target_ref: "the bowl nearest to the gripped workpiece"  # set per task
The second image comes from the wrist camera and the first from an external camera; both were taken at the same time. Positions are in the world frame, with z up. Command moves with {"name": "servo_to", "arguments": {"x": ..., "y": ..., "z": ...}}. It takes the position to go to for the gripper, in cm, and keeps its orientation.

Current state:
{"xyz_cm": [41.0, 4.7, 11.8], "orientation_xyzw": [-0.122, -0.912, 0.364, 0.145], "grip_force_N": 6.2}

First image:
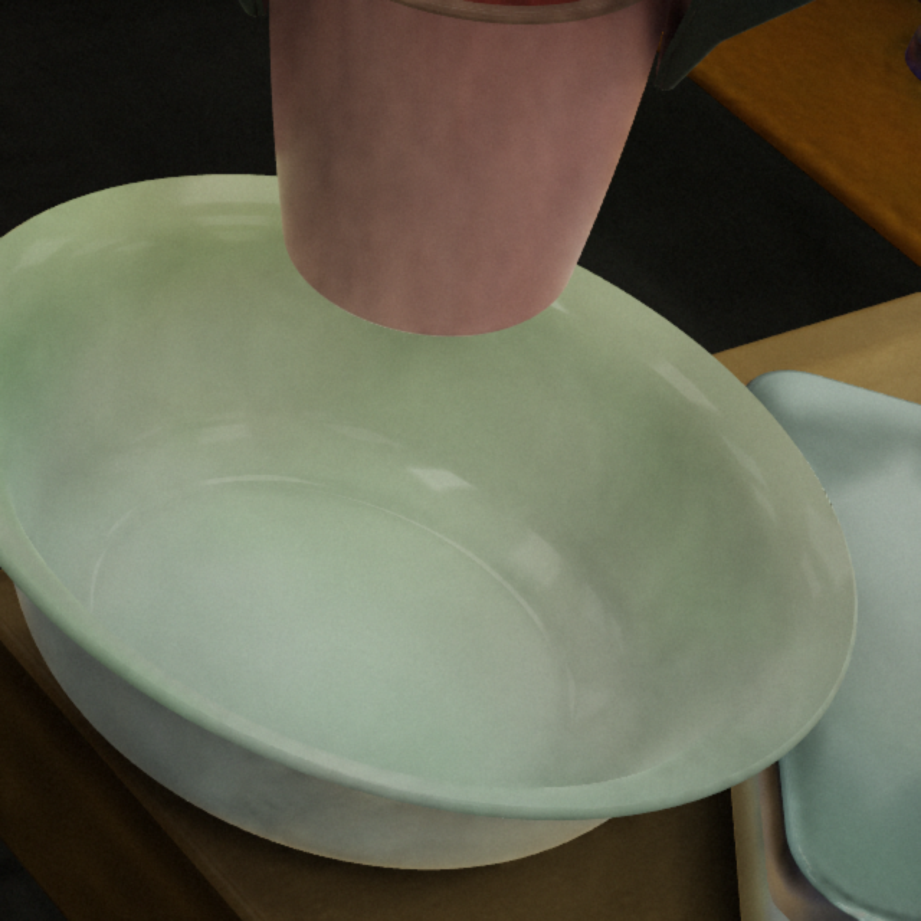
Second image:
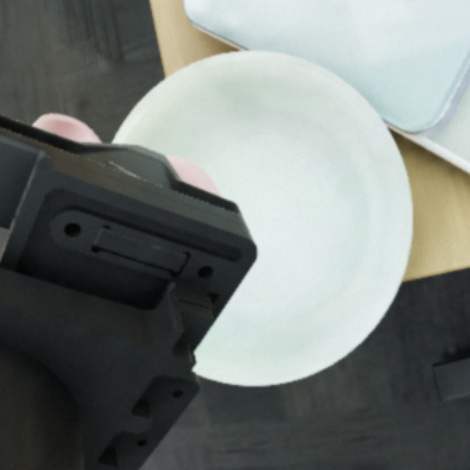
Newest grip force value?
6.2 N
